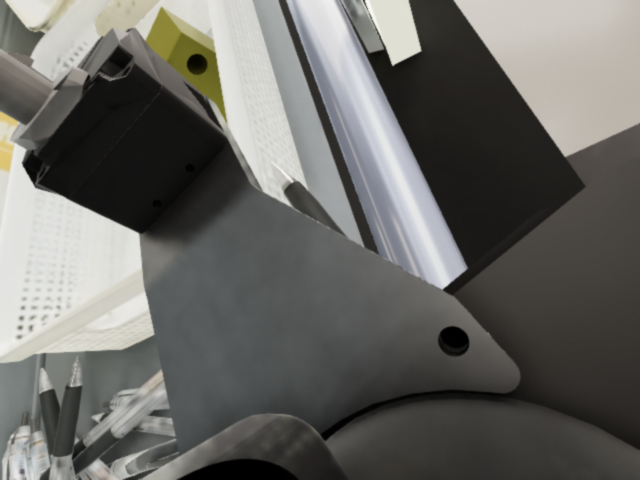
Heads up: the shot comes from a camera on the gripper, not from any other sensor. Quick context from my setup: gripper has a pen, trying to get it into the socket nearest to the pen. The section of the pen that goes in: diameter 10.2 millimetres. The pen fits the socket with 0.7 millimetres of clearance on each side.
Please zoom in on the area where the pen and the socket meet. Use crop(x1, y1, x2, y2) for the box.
crop(110, 0, 390, 280)
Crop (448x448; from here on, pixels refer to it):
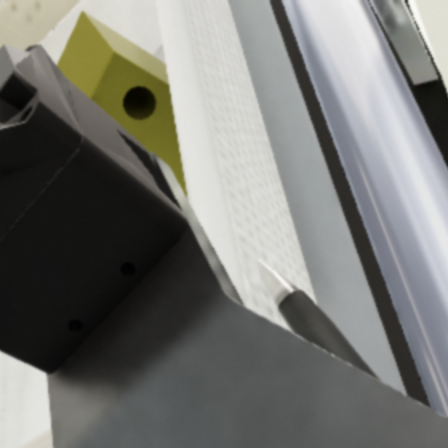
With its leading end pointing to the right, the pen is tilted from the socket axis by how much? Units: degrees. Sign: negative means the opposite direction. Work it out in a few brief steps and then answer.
Leading end at (258, 261)
30 mm back along its center line: (322, 340)
If it were straight, that would be at (310, 331)
The difference has a component of 13.9 px to the right
At about 3.78 px/mm, that's 13.9 / 3.78 = 3.7 mm
Its tail end leans asin(3.7 / 30) = 7° that way, so its leading end points to the left
Answer: -7
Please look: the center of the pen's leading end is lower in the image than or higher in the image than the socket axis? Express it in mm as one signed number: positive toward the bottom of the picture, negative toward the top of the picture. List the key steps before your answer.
Leading end at (258, 261), socket at (139, 103)
Gap along the axis ≈ 94.2 mm
Pushed straight in, it lands at (144, 109)
Its miss has a component of 7.1 px toward the bottom of the picture
Scale that way ≈ 2.86 px/mm
Offset = 7.1 / 2.86 = 2.5 mm
Answer: 2.5
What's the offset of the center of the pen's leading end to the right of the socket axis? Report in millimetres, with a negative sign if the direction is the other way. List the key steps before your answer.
Leading end at (258, 261), socket at (139, 103)
Gap along the axis ≈ 94.2 mm
Pushed straight in, it lands at (144, 109)
Its miss has a component of 3.3 px to the right
Scale that way ≈ 2.81 px/mm
Offset = 3.3 / 2.81 = 1.2 mm
Answer: 1.2
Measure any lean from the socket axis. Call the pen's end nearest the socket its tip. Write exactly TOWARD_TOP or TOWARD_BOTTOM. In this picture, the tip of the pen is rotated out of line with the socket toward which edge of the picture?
TOWARD_TOP
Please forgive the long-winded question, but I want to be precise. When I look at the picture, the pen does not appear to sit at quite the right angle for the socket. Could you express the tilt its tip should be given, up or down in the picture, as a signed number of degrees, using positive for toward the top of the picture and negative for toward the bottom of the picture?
-12°
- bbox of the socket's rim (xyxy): [122, 86, 156, 120]
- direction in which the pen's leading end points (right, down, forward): [-0.59, -0.74, 0.32]
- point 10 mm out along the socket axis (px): (149, 116)
